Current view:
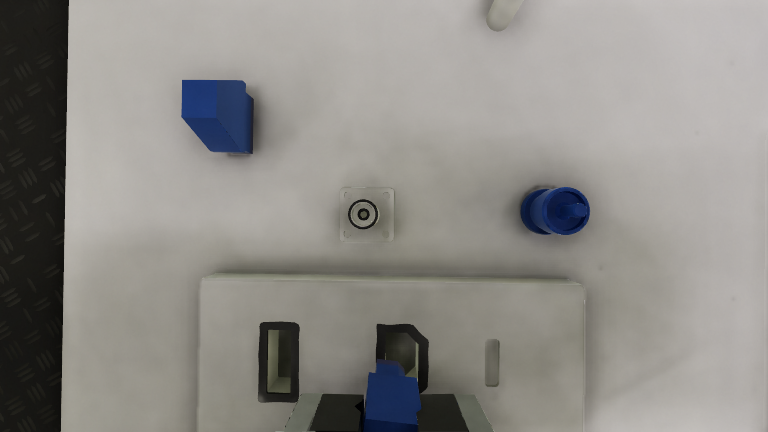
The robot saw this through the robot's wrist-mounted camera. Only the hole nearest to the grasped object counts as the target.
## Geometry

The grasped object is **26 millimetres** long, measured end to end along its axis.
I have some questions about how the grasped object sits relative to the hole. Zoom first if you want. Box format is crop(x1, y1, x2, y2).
crop(300, 272, 460, 432)
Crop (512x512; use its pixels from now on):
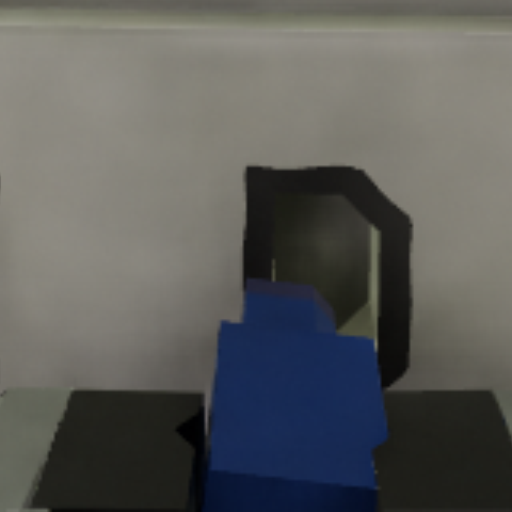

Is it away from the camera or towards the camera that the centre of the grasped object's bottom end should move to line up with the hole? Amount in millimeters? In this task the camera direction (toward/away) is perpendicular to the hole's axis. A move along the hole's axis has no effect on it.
4 mm towards

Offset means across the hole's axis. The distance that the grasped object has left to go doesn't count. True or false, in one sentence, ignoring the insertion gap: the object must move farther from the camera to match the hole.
False, it must not move farther from the camera.

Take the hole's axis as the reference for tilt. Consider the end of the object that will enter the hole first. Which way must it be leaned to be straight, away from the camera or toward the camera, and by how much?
Away from the camera, 8°

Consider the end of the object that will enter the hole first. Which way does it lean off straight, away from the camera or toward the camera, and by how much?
Toward the camera, 8°
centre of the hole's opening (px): (326,292)
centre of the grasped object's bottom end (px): (279,371)
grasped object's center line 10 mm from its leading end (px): (280,452)
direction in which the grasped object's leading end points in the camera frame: [0.00, -0.13, 0.99]
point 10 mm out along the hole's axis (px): (330,343)
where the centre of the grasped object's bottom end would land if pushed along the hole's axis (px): (280,334)
